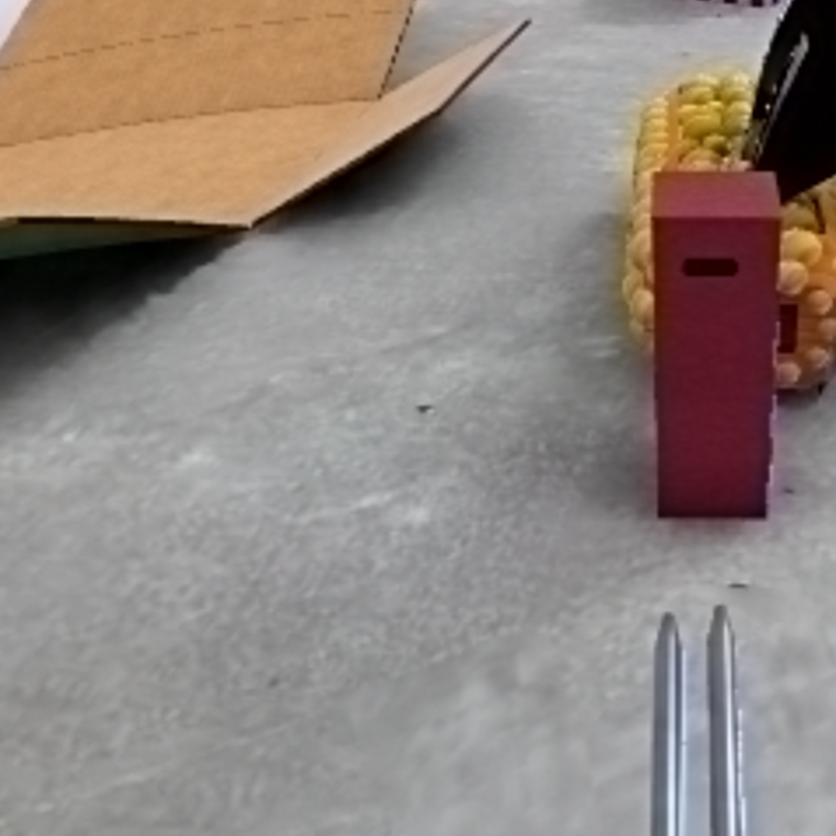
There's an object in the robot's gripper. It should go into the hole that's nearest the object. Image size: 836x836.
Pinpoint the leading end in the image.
(694, 612)
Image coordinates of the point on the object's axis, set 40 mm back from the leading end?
(696, 805)
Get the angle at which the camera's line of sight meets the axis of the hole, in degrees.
25.7 degrees
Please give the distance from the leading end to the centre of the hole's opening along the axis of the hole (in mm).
118.0 mm
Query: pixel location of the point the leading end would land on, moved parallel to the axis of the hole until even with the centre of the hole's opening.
(686, 274)
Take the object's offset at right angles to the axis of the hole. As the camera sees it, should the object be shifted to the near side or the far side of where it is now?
the near side
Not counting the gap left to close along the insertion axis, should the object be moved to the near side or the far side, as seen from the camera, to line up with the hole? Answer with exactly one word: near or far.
near
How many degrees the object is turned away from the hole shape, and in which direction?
12.0° counterclockwise
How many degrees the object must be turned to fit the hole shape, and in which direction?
12.0° clockwise
